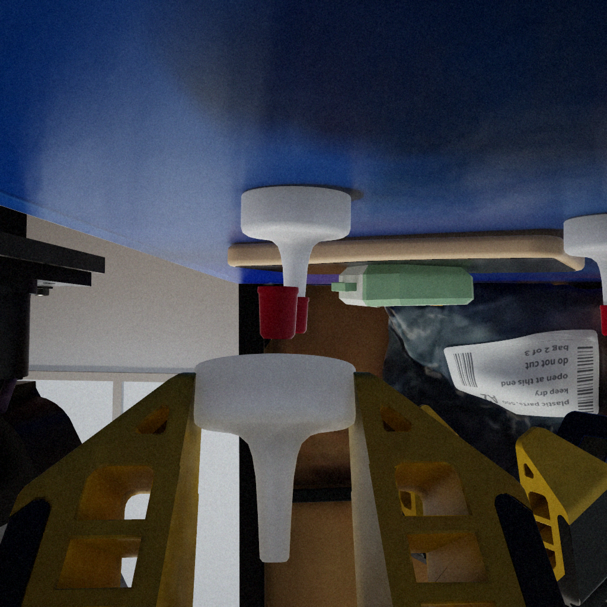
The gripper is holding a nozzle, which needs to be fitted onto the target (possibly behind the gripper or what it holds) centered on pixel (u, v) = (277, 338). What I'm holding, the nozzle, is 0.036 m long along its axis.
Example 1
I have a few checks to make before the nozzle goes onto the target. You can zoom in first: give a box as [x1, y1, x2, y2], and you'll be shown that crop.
[160, 270, 420, 530]
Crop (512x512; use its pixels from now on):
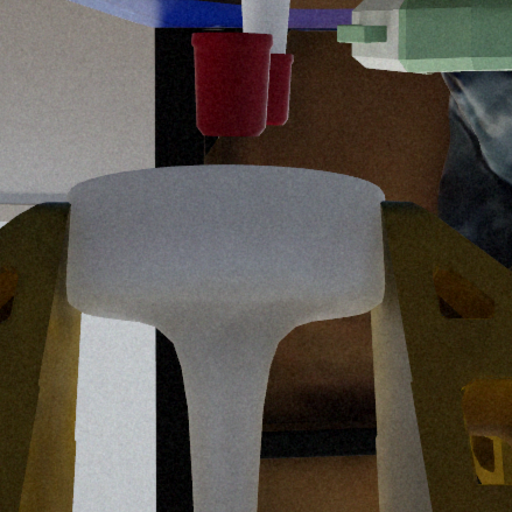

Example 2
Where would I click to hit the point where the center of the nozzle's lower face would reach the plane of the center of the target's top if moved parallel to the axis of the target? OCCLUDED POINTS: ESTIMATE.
(227, 136)

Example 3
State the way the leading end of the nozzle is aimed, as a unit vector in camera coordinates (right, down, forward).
[-0.01, -0.96, 0.28]

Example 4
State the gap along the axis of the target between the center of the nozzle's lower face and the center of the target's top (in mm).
6.2 mm

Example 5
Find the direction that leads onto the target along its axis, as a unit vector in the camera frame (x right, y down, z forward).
[0.01, -1.00, 0.02]

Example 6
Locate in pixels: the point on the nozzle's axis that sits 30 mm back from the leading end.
(225, 506)

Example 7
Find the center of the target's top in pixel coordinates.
(231, 135)

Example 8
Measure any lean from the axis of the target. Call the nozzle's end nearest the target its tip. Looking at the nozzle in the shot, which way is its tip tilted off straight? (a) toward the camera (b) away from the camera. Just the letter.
b

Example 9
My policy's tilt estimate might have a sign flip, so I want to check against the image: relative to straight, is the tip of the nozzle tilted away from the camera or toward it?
The tip is tilted away from the camera.

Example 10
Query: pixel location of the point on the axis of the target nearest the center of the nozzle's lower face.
(230, 195)

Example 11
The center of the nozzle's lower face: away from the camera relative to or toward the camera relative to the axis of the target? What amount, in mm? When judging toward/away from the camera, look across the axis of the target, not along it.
Can't tell exactly from this view: somewhere between 7.0 mm toward and 11.0 mm away. A closer look or another angle would help.

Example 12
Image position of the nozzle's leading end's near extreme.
(226, 164)

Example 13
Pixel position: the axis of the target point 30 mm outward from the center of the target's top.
(226, 427)

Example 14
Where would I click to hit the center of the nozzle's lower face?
(226, 196)
